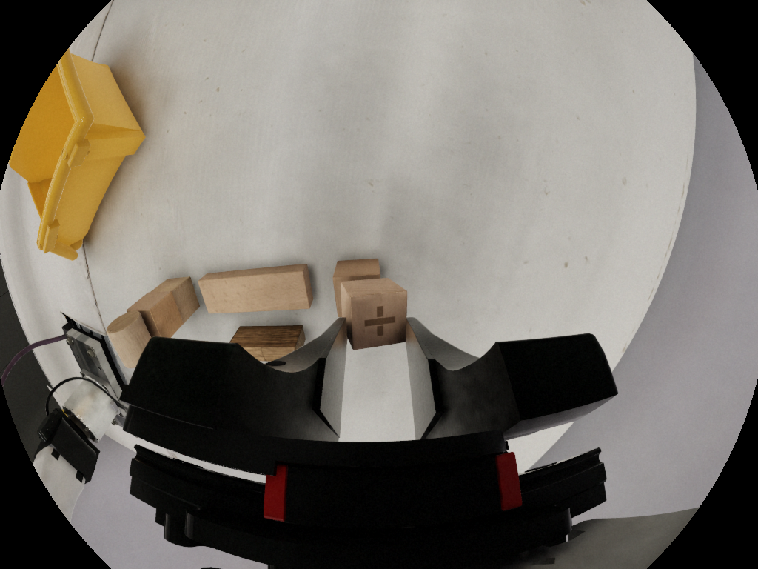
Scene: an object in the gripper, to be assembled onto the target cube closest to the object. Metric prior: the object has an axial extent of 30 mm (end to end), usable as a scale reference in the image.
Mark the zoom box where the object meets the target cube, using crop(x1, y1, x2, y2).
crop(310, 260, 420, 370)
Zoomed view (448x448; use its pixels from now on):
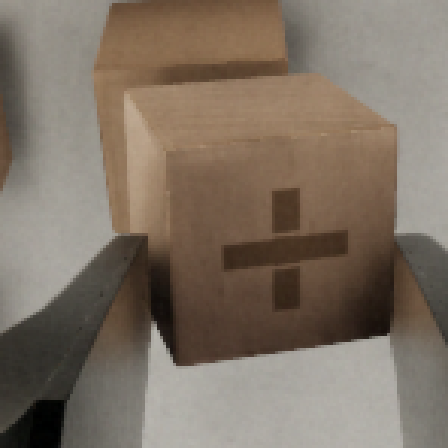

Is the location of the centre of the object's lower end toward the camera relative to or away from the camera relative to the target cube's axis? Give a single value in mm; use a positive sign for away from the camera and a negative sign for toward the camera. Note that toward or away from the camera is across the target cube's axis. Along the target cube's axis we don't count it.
-0.8

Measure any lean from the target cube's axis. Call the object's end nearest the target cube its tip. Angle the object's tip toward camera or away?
toward

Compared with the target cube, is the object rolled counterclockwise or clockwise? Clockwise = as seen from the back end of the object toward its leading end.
clockwise

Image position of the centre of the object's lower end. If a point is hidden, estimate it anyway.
[226, 174]

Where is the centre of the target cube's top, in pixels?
[196, 150]

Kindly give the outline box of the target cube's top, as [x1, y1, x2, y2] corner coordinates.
[89, 56, 296, 237]

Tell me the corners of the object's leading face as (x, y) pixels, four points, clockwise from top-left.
[122, 87], [320, 70], [320, 253], [132, 277]

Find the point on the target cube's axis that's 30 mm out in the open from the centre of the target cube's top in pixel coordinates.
[191, 255]

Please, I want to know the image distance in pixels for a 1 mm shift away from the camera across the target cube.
5.6

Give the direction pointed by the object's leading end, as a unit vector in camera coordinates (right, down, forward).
[-0.30, -0.25, 0.92]

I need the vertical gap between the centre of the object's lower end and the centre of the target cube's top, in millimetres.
9.1 mm

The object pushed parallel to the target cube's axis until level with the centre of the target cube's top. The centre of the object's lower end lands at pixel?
[225, 146]
